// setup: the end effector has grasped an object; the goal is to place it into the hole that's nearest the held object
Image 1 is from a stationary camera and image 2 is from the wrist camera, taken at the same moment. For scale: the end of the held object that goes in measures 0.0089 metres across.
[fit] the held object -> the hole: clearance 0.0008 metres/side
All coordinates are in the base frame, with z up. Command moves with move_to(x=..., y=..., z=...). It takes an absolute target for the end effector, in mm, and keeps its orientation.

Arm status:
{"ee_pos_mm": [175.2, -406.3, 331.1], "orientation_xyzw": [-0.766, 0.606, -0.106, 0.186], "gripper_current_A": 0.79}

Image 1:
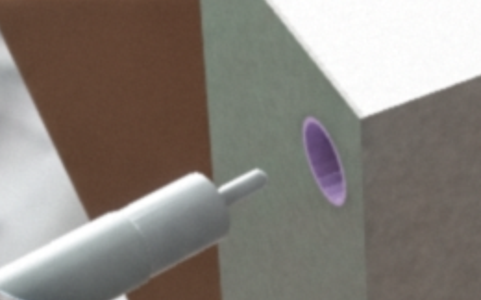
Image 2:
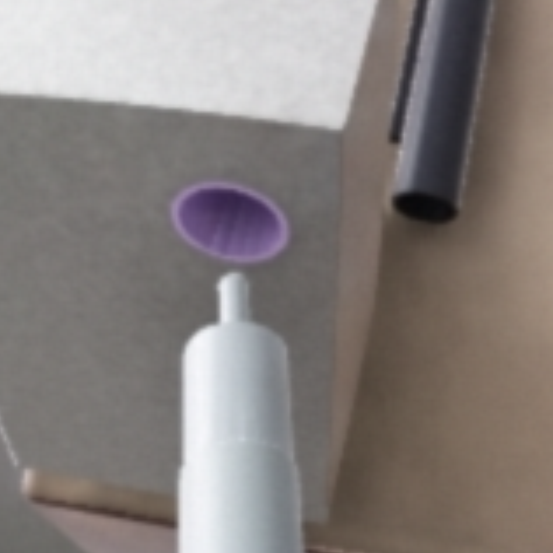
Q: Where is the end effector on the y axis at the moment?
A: -406.3
